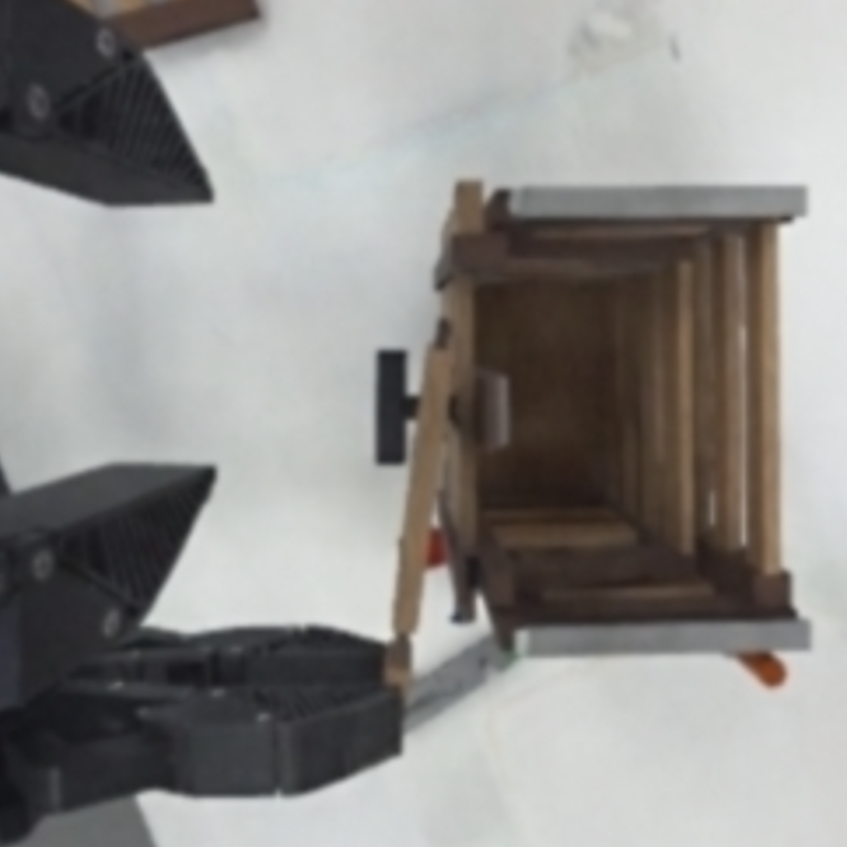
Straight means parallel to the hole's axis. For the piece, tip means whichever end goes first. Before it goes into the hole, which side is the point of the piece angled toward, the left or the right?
It's angled toward the right.
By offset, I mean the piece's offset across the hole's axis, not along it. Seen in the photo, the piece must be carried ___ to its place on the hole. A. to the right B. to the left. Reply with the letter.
A
